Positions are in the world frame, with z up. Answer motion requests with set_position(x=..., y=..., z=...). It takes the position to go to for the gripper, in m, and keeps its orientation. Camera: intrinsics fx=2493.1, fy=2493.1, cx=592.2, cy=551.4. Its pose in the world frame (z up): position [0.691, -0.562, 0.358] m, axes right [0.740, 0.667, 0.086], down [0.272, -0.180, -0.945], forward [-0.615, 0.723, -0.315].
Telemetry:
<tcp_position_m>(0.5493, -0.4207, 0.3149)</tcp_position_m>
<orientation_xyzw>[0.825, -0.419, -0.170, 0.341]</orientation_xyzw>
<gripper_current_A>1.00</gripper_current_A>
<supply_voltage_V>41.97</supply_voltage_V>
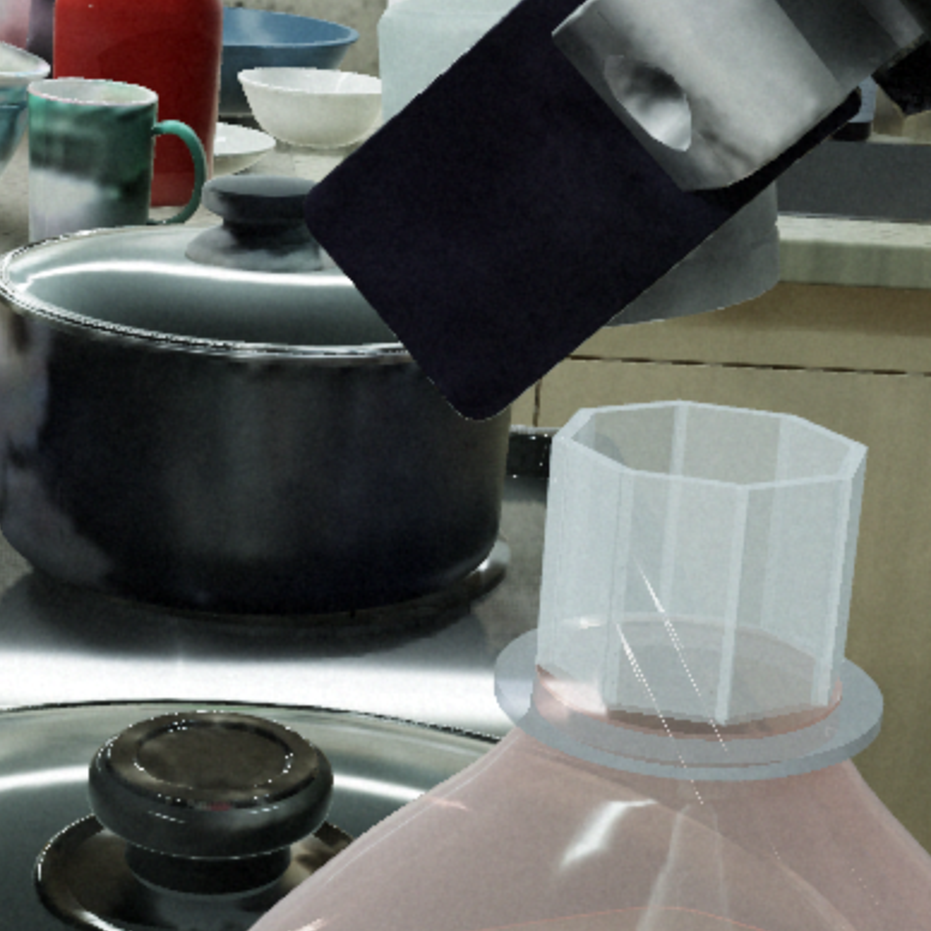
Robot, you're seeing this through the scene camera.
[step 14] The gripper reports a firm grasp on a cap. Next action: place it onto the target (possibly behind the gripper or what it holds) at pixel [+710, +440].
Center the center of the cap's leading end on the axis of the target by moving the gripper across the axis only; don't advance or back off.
set_position(x=0.5573, y=-0.4127, z=0.3149)

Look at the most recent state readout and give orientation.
[0.825, -0.419, -0.170, 0.341]

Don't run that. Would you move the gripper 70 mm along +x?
set_position(x=0.6193, y=-0.4207, z=0.3149)
